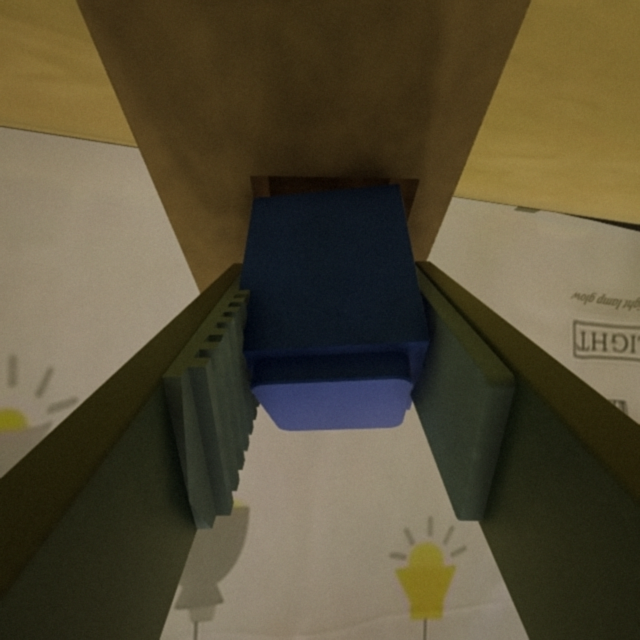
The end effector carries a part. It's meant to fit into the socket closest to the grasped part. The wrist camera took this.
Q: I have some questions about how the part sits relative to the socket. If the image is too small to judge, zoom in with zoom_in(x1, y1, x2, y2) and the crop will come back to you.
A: zoom_in(100, 120, 480, 500)
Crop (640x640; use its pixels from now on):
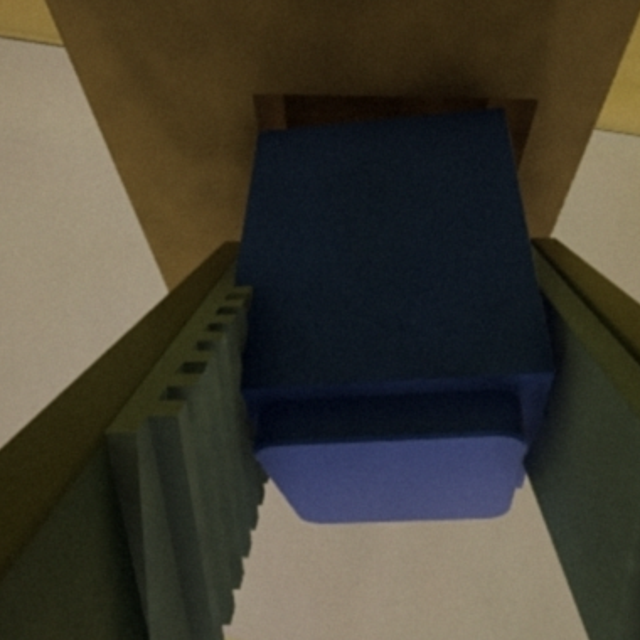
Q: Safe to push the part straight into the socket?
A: Not yet. Twist the part 8 degrees clockwise, as seen from its tail end. Then slide it straight in.
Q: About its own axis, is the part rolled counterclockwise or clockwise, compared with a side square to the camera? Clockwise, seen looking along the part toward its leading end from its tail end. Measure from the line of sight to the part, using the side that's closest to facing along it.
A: Counterclockwise
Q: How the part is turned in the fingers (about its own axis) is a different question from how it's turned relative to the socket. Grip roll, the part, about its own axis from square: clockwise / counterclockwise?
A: Counterclockwise
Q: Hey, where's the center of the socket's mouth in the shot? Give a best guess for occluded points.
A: (389, 202)
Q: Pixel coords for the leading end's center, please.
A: (389, 208)
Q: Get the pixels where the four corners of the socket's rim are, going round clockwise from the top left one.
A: (252, 93), (539, 99), (486, 278), (281, 276)
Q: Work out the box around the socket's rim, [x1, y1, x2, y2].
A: [252, 93, 539, 278]
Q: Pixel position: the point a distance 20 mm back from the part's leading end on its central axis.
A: (392, 316)
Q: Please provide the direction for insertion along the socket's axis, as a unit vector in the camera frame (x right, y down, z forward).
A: [0.00, -0.84, 0.55]
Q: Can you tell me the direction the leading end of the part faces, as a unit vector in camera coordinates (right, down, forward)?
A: [0.00, -0.84, 0.55]
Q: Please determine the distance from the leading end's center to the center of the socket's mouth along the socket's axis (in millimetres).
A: 0.7
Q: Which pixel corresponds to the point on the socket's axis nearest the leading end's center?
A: (389, 205)
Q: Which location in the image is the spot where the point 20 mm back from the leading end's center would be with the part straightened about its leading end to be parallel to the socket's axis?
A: (392, 316)
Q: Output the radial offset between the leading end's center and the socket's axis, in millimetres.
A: 0.6
